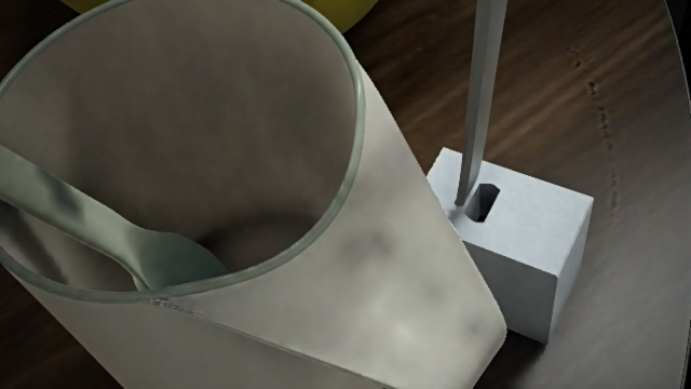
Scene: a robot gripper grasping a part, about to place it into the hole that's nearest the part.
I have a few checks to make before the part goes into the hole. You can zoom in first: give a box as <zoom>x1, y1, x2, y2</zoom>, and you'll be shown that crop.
<zoom>380, 110, 530, 260</zoom>
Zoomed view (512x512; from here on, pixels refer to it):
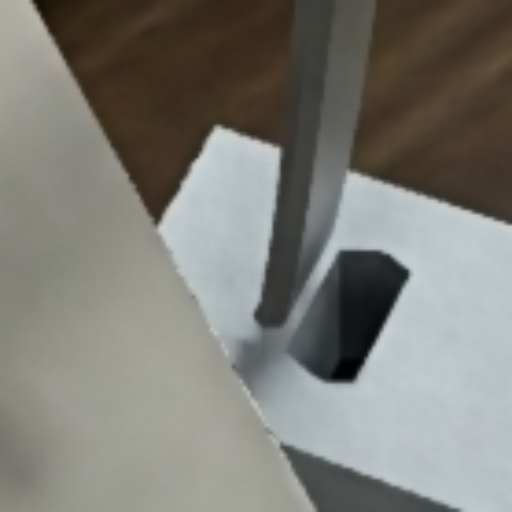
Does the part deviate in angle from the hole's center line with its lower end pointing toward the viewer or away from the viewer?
away
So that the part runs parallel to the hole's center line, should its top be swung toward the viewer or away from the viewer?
away
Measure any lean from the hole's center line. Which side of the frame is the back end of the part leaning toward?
Right
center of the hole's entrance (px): x=347, y=313
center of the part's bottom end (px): x=291, y=282
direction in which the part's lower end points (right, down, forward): [0.06, 0.51, 0.86]
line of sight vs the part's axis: 31°
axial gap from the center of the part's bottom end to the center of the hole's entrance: 0.35 cm
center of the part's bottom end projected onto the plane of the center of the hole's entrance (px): x=291, y=307
